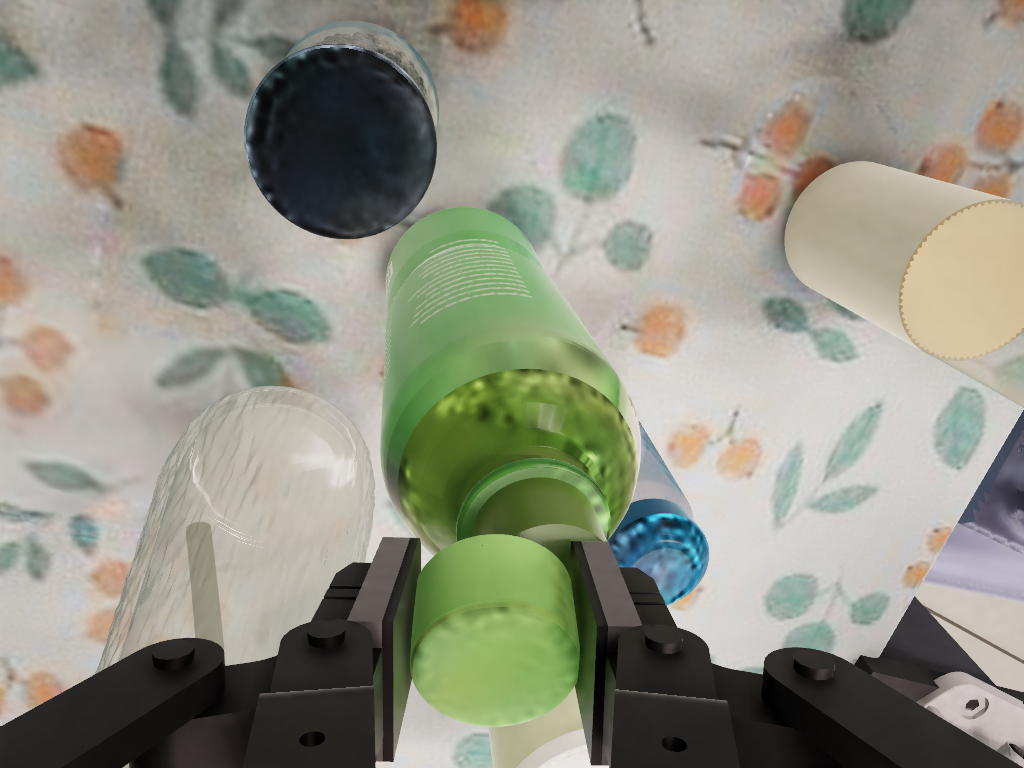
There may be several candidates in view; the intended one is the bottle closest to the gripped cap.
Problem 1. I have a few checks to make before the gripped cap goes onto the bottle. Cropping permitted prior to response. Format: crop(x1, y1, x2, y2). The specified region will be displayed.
crop(290, 348, 710, 768)
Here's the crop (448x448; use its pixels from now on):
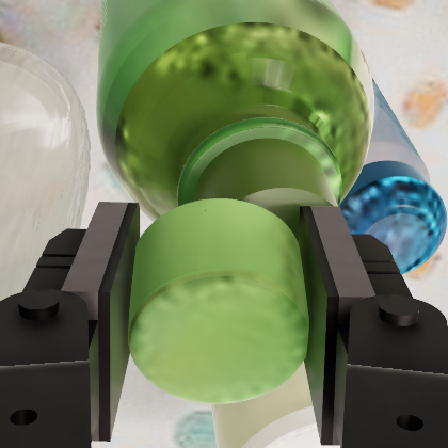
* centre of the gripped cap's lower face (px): [217, 264]
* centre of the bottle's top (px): [276, 251]
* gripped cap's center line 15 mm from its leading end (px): [219, 330]
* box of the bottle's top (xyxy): [202, 188, 348, 309]
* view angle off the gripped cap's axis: 43°
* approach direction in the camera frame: [-0.13, -0.39, 0.91]
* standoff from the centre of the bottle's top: 1.8 mm
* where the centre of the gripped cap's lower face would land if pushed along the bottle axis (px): [216, 258]
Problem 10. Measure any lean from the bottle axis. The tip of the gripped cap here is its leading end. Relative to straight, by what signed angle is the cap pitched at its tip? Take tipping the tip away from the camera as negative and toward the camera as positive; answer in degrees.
+4°
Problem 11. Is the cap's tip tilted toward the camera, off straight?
Yes.
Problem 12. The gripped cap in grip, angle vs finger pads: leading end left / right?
left
